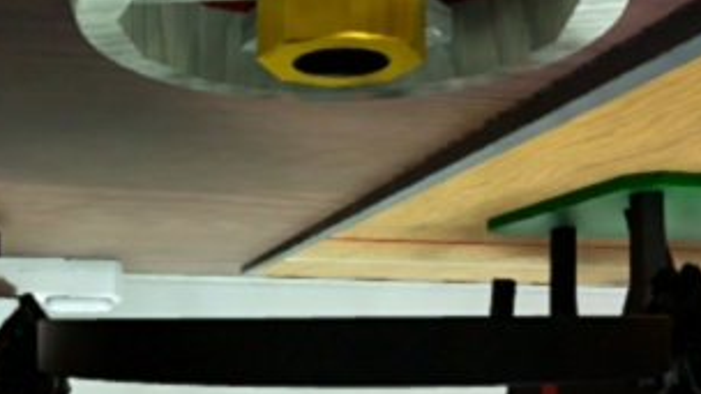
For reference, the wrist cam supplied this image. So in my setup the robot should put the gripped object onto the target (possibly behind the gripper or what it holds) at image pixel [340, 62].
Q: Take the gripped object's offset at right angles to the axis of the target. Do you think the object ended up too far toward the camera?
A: No
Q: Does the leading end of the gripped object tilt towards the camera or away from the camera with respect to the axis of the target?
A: Towards
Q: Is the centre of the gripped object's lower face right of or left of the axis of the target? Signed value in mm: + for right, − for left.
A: 0.0
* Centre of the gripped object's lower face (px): (339, 316)
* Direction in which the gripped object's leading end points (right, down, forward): [-0.01, -1.00, 0.04]
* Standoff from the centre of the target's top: 30.9 mm
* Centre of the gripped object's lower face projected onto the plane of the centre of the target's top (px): (340, 67)
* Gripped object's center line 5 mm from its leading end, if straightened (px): (339, 358)
